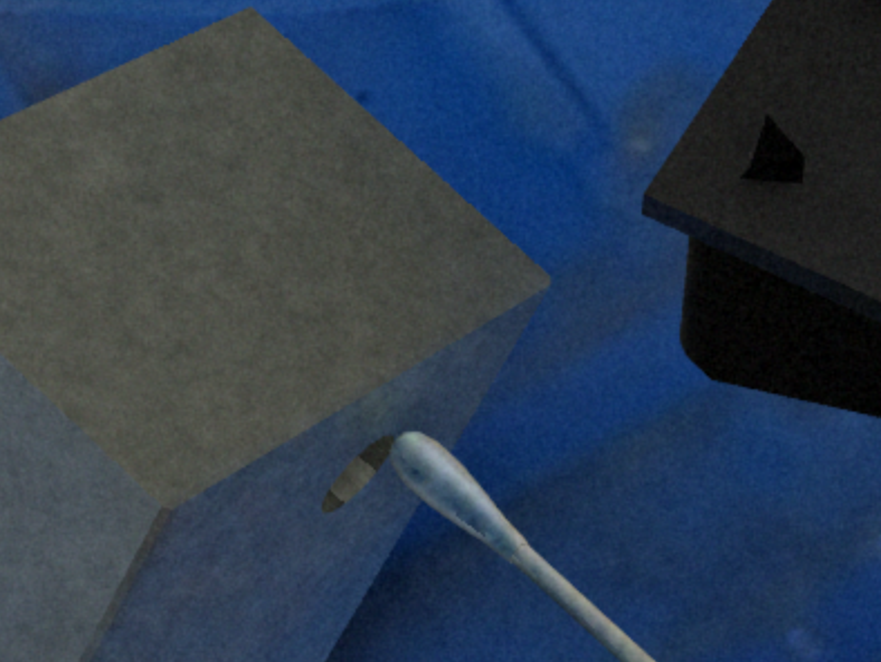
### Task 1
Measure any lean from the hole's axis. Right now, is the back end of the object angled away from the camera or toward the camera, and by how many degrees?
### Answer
Toward the camera, 7 degrees

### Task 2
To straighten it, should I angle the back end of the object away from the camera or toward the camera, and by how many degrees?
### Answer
Away from the camera, 7 degrees

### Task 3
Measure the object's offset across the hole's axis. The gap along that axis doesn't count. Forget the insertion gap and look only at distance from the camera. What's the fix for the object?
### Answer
Move it away from the camera.

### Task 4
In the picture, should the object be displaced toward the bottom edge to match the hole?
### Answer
Yes
